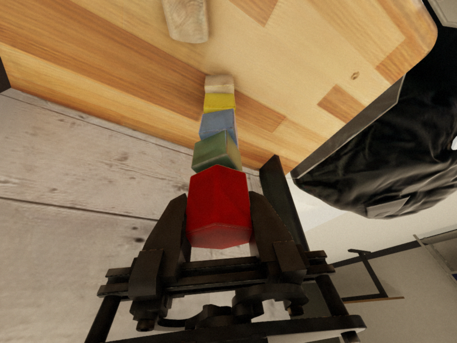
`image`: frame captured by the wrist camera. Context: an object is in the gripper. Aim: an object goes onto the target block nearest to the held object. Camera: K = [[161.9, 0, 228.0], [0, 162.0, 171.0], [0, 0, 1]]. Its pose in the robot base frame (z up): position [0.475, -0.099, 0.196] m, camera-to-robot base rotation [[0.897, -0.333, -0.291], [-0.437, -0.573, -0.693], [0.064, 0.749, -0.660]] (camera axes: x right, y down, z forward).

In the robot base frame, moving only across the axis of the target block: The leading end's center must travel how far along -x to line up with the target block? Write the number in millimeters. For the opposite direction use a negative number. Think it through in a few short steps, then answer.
Move right ≈ -0.4 mm, along [0.89, -0.46, 0.00]
Move farther from the camera ≈ -2.8 mm, along [-0.46, -0.89, 0.00]
x: -0.4 × 0.89 + -2.8 × -0.46 = 0.9 mm
So: -0.9
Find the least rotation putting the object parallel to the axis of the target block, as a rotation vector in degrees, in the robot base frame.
[-1, 0, 0]
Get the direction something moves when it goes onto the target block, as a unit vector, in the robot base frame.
[0.00, 0.00, -1.00]
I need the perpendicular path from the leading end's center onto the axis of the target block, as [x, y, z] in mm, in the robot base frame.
[0.9, 2.7, 0.0]
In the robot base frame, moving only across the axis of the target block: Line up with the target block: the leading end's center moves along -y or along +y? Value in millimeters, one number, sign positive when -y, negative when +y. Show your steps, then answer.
Move right ≈ -0.4 mm, along [0.89, -0.46, 0.00]
Move farther from the camera ≈ -2.8 mm, along [-0.46, -0.89, 0.00]
y: -0.4 × -0.46 + -2.8 × -0.89 = 2.7 mm
So: -2.7
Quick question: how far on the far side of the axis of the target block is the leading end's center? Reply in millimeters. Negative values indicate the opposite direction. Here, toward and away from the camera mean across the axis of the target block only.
2.8
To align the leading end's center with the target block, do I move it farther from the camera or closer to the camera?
Closer
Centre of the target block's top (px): (218, 173)
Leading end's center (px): (219, 183)
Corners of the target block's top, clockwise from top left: (190, 168), (227, 153), (244, 177), (211, 189)
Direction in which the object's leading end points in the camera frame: [-0.07, -0.76, 0.65]
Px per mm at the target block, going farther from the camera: 0.9
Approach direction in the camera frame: [-0.06, -0.75, 0.66]
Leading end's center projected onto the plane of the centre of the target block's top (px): (219, 175)
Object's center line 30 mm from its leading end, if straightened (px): (220, 223)
